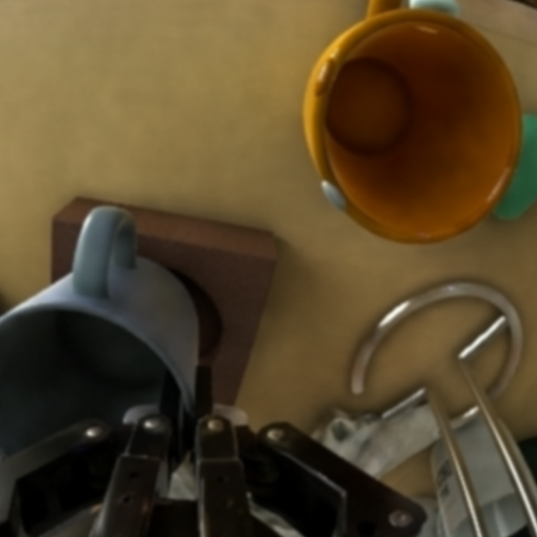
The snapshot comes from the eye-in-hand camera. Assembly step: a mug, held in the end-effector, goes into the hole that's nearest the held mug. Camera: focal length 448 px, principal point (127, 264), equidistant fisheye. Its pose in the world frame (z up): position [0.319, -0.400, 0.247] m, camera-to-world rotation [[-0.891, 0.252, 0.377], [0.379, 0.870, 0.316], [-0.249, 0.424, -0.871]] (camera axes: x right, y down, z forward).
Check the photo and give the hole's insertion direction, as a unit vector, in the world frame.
[0.00, 0.00, -1.00]
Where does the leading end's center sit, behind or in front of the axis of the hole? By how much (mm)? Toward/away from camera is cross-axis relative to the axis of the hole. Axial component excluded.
In front, 7 mm
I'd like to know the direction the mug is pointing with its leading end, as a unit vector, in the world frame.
[0.10, 0.15, -0.98]
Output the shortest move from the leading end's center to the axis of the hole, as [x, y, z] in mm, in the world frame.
[-5.0, 13.3, 0.0]
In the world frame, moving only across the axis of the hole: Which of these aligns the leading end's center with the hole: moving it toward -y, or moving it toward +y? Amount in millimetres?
+y, 13 mm
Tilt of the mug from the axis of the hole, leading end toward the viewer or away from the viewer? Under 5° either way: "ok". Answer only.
Away
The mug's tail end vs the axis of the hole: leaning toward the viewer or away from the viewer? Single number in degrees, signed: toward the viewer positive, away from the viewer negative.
10
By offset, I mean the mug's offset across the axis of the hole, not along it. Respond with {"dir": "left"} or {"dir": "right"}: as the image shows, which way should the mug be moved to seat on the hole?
{"dir": "right"}
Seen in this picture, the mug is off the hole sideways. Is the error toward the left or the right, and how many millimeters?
Toward the left, 13 mm
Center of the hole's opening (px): (147, 330)
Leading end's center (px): (126, 324)
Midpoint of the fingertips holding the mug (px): (189, 385)
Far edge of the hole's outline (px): (125, 380)
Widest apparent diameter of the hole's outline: 149 px
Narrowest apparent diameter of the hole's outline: 120 px
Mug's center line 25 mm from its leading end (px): (114, 343)
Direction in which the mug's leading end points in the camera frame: [0.22, -0.26, 0.94]
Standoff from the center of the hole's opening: 12 mm
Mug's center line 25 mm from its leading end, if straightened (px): (113, 351)
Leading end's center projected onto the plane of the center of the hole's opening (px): (131, 312)
